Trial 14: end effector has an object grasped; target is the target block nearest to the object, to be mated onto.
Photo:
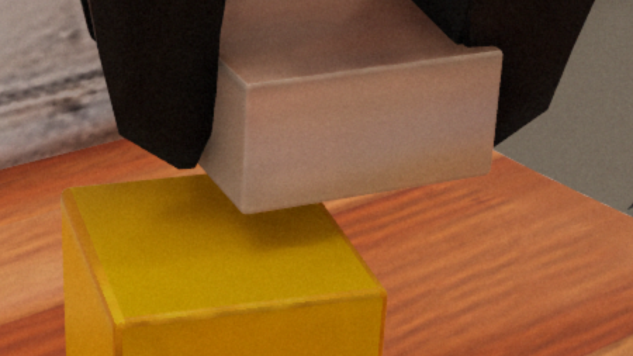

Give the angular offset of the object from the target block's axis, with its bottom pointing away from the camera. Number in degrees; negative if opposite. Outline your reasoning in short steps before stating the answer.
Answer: Bottom at [309, 140]
10 mm back along its center line: [314, 58]
If it were straight, that would be at [314, 58]
The difference has a component of 0.7 px away from the camera
At about 3.49 px/mm, that's 0.7 / 3.49 = 0.2 mm
Its rear end leans asin(0.2 / 10) = 1° that way, so its bottom points toward the camera
Answer: -1
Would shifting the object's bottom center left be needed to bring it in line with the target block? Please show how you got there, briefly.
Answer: Bottom at [309, 140], target block at [215, 234]
Gap along the axis ≈ 4.5 mm
Pushed straight on, it lands at [308, 176]
Its miss has a component of 90.1 px right
Scale that way ≈ 9.12 px/mm
Offset = 90.1 / 9.12 = 9.9 mm
Answer: yes
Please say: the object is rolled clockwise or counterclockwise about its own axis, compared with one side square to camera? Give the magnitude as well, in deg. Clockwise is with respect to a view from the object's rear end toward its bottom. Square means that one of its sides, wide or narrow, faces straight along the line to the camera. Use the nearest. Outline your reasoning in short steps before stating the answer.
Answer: Across its bottom, its midline runs from [188, 158] to [424, 123]
Square to the camera, that would run from [180, 133] to [441, 147]
So it's rolled about 26° counterclockwise
Answer: counterclockwise, 26 deg
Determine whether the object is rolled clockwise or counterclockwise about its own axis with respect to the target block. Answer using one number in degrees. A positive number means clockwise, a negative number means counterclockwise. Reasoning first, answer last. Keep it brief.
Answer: Across its bottom, its midline runs from [188, 158] to [424, 123]
Matched to the target block, that would run from [184, 152] to [431, 129]
So it's rolled about 7° counterclockwise
Answer: -7
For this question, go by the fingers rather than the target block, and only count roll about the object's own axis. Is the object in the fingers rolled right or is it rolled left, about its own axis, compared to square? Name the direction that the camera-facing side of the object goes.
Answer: right
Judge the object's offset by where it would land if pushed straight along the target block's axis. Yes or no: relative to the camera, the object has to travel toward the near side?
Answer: Yes
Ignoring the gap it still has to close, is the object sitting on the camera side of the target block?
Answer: No
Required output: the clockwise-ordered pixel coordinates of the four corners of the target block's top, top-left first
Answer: [58, 185], [298, 161], [391, 290], [113, 324]
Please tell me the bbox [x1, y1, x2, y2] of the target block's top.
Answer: [58, 161, 391, 324]
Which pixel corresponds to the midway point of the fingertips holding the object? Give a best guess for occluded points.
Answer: [299, 102]
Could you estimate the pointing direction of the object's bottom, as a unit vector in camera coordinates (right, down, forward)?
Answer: [-0.01, 0.93, 0.38]
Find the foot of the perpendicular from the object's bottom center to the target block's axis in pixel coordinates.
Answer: [216, 197]
